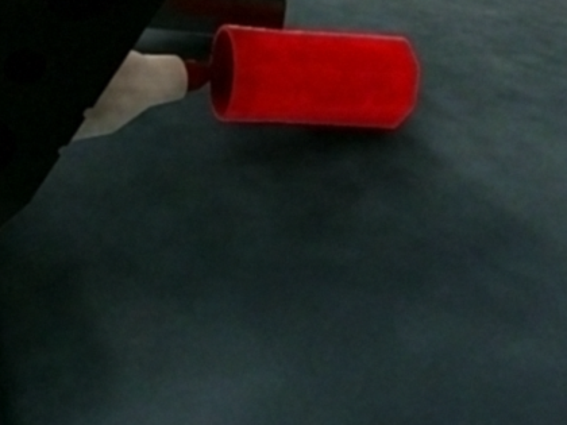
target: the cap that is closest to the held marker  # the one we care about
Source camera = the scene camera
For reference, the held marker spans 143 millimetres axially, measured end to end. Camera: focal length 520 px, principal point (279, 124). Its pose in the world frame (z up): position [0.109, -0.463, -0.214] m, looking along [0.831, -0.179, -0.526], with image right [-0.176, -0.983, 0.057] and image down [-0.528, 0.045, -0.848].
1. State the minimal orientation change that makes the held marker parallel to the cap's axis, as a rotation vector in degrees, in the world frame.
[-1, 3, -20]

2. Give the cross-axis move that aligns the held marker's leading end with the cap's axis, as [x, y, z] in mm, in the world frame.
[0.2, 0.0, 0.2]

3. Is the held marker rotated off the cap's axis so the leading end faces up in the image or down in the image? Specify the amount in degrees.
up, 8 degrees

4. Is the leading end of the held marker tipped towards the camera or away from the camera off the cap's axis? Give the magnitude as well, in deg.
away, 19 degrees

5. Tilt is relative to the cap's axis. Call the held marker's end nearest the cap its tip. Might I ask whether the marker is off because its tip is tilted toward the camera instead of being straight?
No
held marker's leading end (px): (210, 73)
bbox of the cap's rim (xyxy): [210, 30, 233, 114]
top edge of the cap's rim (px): (223, 30)
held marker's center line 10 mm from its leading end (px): (151, 80)
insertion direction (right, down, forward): [0.93, 0.02, 0.38]
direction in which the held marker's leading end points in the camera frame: [0.75, -0.15, 0.64]
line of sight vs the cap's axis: 74 degrees
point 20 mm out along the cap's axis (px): (82, 65)
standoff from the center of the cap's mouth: 1.7 mm
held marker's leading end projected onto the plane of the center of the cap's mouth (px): (221, 74)
